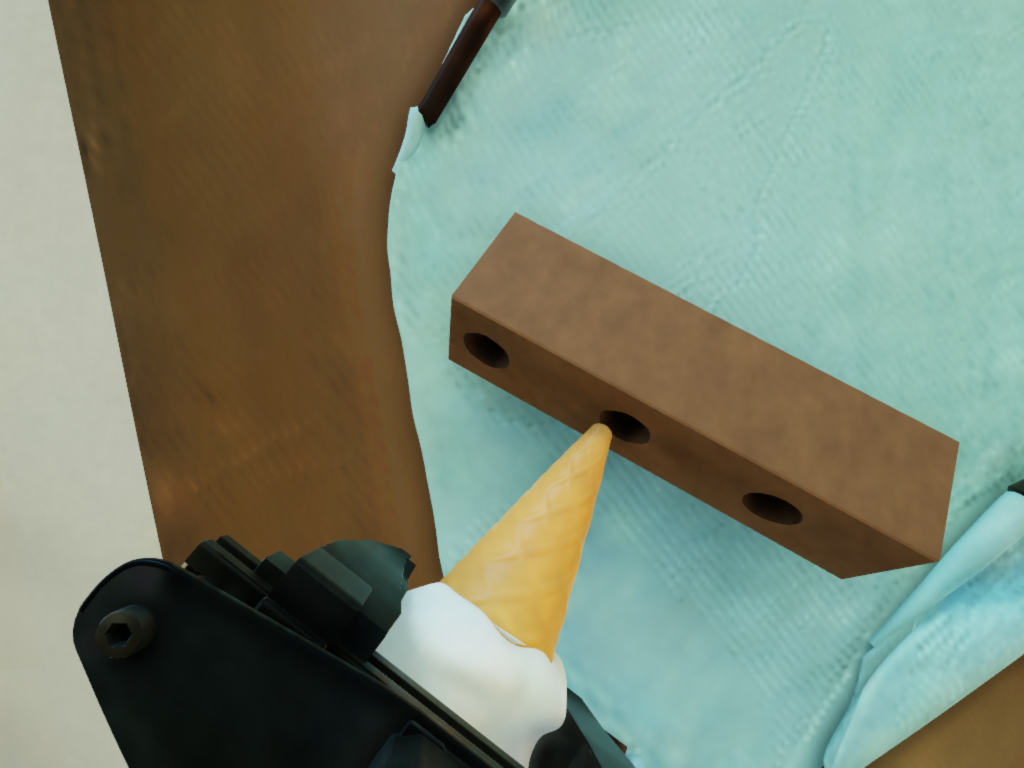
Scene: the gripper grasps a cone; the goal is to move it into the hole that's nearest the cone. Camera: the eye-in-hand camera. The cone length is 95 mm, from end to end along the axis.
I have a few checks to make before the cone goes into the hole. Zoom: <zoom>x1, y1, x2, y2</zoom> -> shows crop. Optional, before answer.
<zoom>430, 330, 680, 580</zoom>
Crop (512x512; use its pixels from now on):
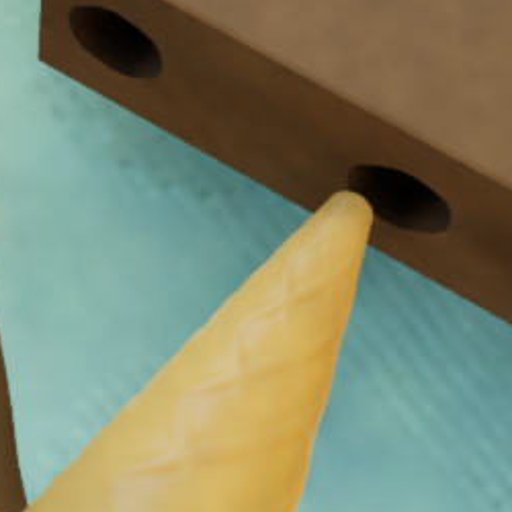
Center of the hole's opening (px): (398, 199)
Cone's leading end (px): (358, 197)
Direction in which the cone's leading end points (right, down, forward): [0.52, -0.78, 0.36]
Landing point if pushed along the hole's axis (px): (369, 174)
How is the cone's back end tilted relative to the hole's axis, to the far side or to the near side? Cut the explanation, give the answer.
Far side
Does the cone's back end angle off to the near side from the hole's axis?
No
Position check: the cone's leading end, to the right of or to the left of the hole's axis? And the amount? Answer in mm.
Left, 4.5 mm
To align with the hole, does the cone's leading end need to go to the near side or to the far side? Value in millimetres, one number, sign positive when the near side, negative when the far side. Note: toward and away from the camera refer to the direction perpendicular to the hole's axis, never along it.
-2.7
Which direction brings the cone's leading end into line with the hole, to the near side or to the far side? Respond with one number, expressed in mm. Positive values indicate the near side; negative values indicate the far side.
-2.7
